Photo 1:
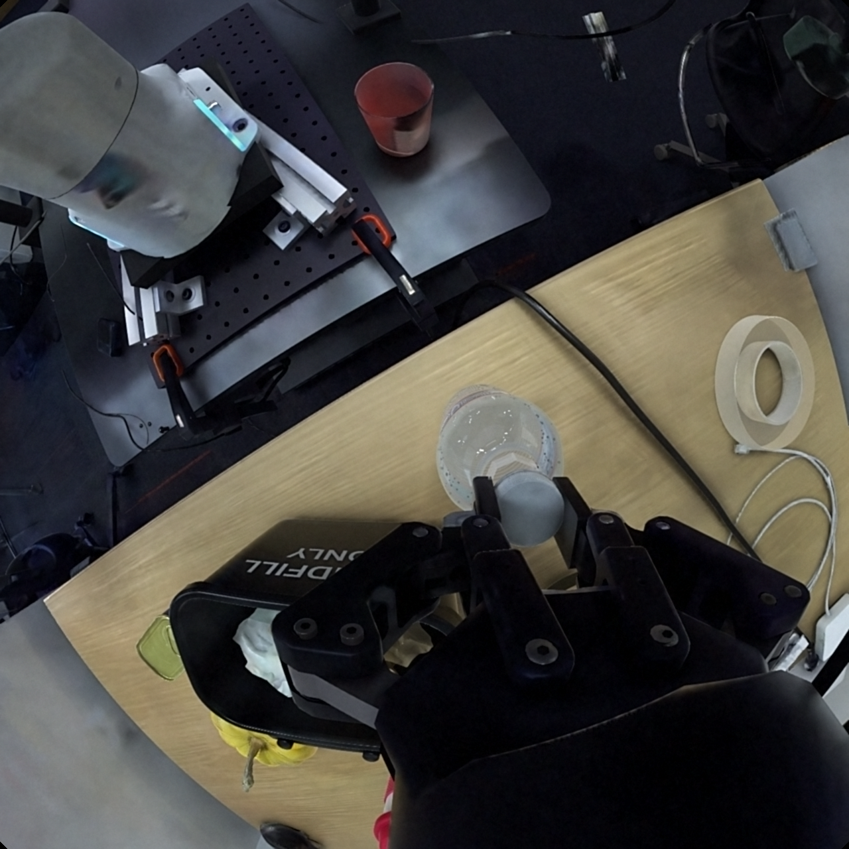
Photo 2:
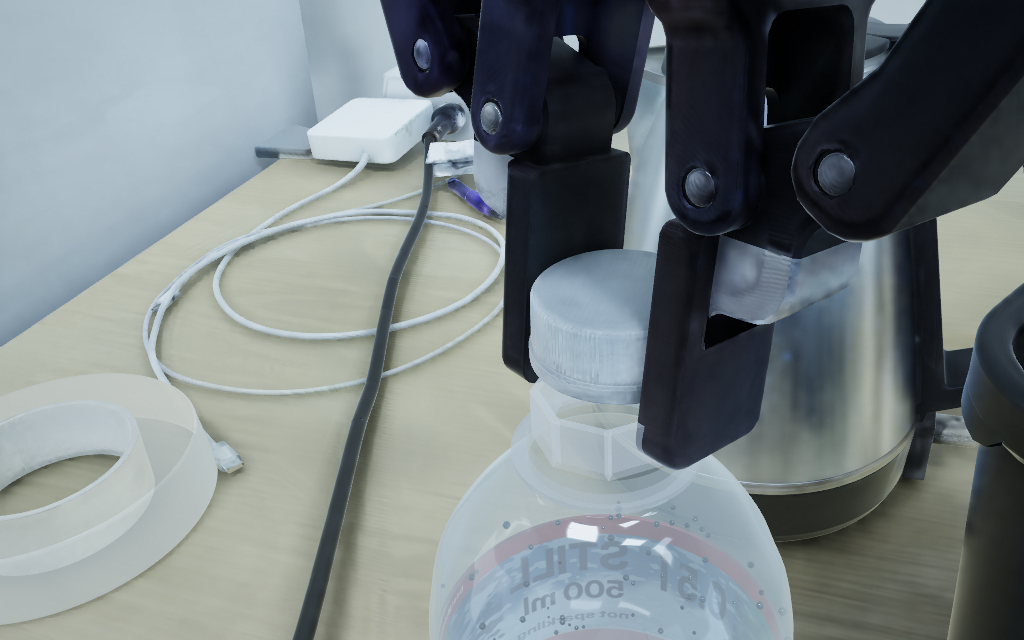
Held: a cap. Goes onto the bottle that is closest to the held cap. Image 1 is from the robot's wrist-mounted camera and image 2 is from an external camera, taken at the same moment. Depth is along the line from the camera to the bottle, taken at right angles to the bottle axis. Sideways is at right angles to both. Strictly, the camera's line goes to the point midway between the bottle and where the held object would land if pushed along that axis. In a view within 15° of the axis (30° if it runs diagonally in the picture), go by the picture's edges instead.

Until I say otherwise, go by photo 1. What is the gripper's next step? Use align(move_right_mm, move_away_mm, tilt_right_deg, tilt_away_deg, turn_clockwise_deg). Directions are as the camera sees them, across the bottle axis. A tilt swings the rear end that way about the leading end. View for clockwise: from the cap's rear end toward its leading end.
align(0.3, -7.6, 0, 0, 0)
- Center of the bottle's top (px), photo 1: (515, 486)
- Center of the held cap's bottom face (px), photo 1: (523, 503)
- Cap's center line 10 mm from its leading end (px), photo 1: (528, 512)
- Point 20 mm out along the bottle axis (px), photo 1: (524, 502)
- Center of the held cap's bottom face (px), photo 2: (619, 352)
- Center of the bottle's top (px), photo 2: (605, 389)
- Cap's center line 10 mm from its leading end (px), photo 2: (618, 298)
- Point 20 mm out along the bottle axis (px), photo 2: (603, 274)
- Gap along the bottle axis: 2.0 mm
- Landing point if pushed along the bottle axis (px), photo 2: (619, 363)
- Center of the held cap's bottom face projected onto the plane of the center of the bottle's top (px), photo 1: (523, 502)
